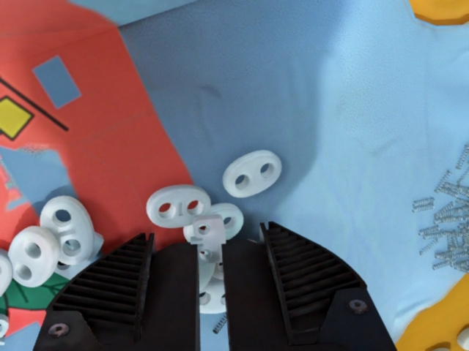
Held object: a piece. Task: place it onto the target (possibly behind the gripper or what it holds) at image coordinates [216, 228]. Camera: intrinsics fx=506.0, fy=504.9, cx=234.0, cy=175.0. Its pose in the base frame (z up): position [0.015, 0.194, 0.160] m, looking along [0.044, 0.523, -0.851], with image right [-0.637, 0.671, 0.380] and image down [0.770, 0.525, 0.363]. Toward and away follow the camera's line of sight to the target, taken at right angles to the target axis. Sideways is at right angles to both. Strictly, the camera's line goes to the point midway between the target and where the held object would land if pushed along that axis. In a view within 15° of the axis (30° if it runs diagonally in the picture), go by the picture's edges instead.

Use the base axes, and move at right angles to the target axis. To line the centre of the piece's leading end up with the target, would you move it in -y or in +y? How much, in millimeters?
+y, 3.4 mm

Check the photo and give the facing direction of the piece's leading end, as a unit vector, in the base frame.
[-0.23, 0.20, -0.95]

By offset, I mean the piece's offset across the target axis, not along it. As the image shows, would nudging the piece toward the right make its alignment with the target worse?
No

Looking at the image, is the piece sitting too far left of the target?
Yes

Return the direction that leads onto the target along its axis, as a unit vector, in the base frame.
[0.00, 0.00, -1.00]

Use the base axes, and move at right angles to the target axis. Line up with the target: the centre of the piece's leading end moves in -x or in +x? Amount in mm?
-x, 3.4 mm

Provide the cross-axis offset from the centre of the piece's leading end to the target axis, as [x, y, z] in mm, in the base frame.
[-3.4, 3.4, 0.0]

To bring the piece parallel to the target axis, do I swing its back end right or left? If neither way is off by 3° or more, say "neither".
Right
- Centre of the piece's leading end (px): x=207, y=237
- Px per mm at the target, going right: 2.8
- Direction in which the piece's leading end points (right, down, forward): [-0.07, -0.42, 0.91]
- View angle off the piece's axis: 32°
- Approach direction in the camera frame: [-0.38, -0.36, 0.85]
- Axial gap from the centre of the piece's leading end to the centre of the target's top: 4.5 mm
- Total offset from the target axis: 4.8 mm
